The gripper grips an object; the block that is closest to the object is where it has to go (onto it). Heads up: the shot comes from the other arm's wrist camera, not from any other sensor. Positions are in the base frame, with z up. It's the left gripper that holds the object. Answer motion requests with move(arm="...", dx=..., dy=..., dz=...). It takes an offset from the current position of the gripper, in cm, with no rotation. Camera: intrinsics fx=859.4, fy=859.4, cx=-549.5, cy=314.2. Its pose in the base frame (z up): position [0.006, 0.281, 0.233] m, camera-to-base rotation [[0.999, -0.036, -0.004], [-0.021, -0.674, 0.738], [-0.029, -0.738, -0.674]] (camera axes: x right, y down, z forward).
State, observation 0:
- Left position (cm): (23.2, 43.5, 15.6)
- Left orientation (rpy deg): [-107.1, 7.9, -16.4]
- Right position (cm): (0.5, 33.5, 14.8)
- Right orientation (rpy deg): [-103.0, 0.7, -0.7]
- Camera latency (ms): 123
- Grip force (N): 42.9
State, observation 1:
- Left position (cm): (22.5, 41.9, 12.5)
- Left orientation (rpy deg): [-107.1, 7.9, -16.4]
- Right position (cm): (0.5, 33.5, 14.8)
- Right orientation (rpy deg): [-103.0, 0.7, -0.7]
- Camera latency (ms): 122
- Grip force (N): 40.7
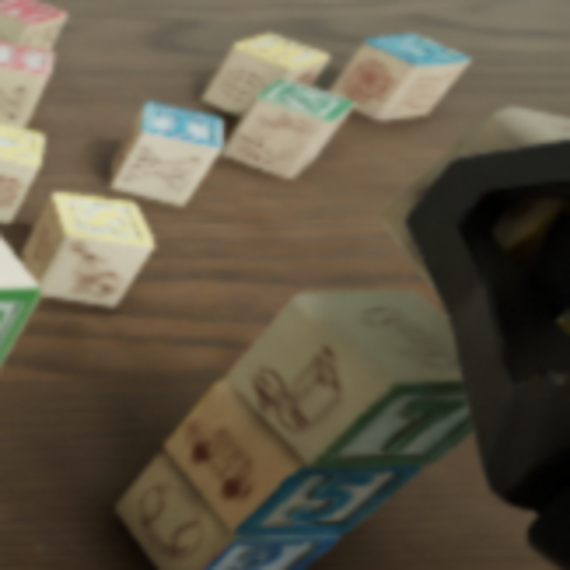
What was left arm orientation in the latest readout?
[-107.1, 7.9, -16.4]
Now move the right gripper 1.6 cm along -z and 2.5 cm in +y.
move(arm="right", dx=0.0, dy=2.5, dz=-1.6)
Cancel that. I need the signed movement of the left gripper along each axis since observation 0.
(-0.7, -1.6, -3.1)
